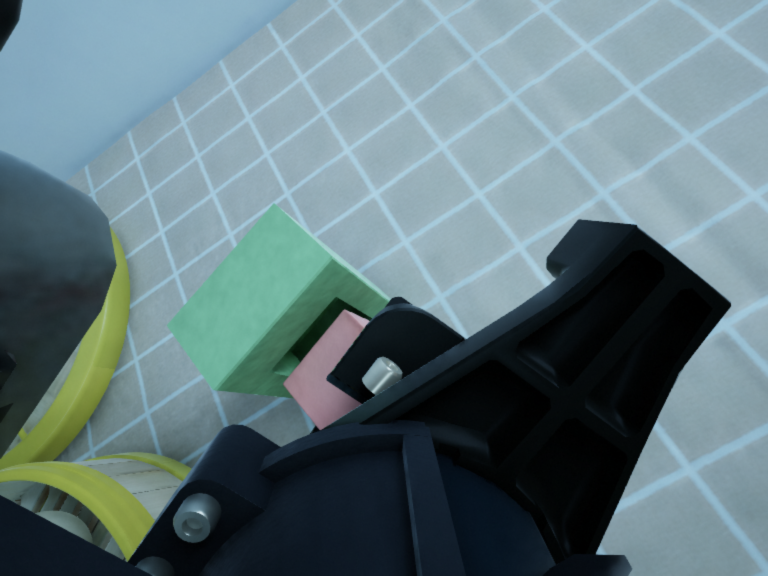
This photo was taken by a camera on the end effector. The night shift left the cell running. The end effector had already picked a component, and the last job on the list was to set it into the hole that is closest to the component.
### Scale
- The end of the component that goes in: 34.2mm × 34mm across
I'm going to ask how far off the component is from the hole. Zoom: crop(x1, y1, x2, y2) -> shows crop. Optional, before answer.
crop(230, 250, 430, 450)
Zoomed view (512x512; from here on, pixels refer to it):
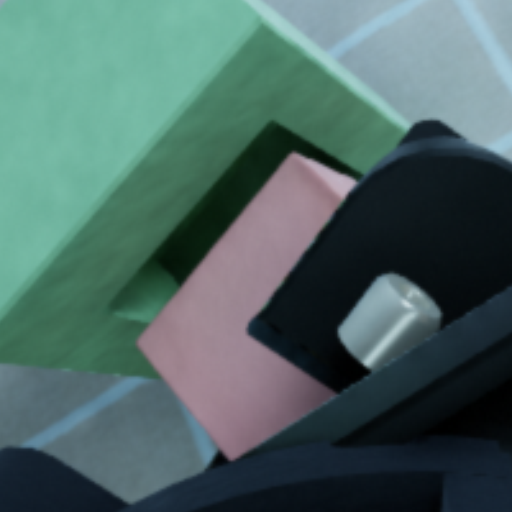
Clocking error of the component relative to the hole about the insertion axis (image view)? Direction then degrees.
CCW 3 deg
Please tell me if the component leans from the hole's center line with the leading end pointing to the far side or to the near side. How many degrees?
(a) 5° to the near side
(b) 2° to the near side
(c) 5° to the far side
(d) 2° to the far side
d
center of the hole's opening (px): (244, 238)
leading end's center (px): (271, 262)
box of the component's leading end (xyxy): [130, 148, 390, 356]
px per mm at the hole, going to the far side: 2.9
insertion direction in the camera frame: [-0.67, -0.60, 0.43]
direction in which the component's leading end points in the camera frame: [-0.67, -0.59, 0.46]
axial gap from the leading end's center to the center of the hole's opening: 7 mm
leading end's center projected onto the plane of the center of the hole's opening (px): (243, 232)
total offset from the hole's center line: 2 mm
